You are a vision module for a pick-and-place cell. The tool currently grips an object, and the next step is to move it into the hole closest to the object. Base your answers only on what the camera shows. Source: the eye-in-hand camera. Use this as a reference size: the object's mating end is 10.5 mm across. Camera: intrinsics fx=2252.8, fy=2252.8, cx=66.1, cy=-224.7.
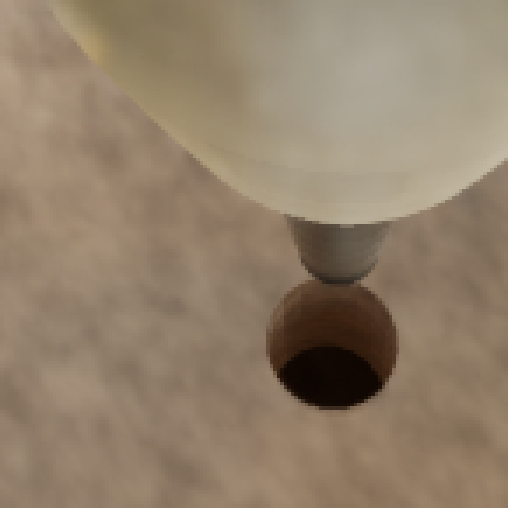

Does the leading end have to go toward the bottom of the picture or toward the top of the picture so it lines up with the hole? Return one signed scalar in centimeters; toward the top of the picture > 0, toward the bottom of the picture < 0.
-0.2
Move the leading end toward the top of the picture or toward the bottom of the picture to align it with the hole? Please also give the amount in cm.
down, 0.2 cm
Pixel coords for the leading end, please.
x=338, y=244
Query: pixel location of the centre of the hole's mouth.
x=332, y=342
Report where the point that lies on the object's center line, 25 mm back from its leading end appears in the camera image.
x=341, y=156
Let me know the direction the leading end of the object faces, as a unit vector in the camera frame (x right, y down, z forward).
[0.10, 0.42, 0.90]
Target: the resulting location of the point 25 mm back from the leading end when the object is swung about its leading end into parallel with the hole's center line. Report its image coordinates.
x=343, y=154
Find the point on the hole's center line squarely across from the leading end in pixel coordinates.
x=335, y=272
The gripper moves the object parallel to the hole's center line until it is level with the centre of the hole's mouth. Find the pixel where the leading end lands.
x=334, y=317
